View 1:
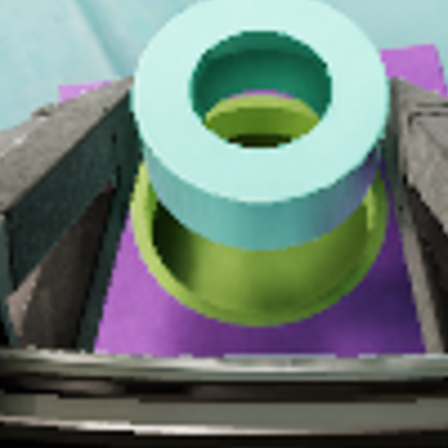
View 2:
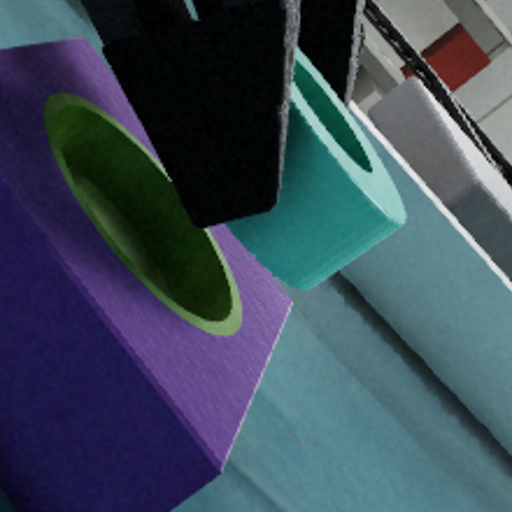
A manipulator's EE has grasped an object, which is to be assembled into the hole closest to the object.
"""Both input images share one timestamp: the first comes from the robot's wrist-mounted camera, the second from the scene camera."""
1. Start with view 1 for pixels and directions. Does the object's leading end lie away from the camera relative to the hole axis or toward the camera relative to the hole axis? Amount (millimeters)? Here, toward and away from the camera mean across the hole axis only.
5.1 mm away

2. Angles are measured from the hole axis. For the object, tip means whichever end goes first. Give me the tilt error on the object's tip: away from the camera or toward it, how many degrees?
Toward the camera, 2°
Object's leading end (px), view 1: (261, 144)
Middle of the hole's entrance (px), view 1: (259, 204)
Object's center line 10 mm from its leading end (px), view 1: (261, 115)
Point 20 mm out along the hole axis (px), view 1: (256, 157)
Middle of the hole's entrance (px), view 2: (146, 209)
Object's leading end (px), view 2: (233, 178)
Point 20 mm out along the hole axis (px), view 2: (238, 136)
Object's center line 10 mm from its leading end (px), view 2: (282, 143)
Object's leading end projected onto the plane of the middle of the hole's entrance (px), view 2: (162, 234)
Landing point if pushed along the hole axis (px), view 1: (263, 180)
